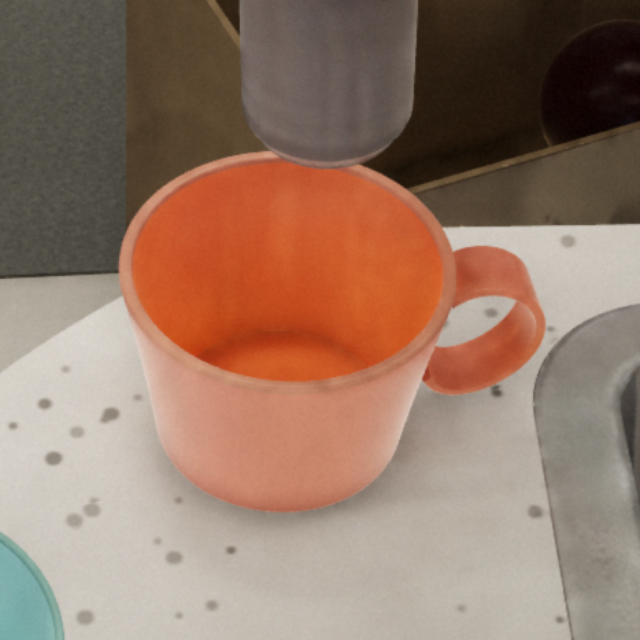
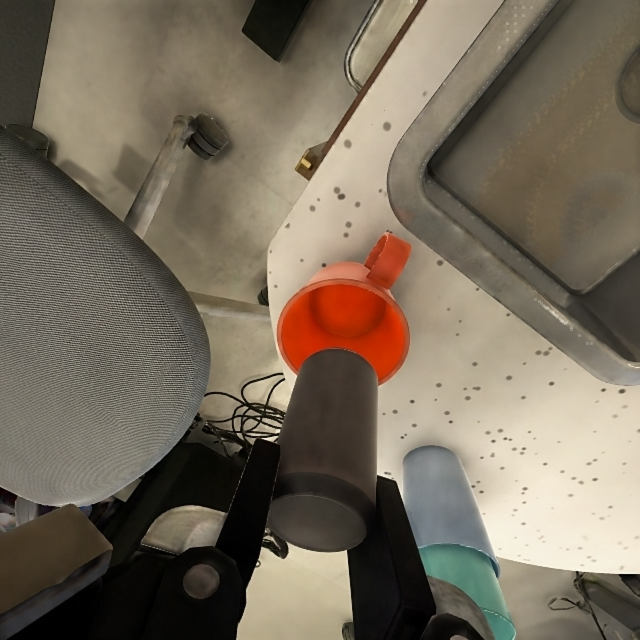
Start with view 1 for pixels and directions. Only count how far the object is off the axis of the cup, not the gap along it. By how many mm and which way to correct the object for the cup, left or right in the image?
5 mm left
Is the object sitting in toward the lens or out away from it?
out
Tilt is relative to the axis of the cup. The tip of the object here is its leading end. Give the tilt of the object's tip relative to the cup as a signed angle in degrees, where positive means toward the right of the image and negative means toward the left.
+3°
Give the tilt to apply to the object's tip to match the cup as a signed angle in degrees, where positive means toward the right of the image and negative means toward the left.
-3°
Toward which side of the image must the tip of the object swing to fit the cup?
Left
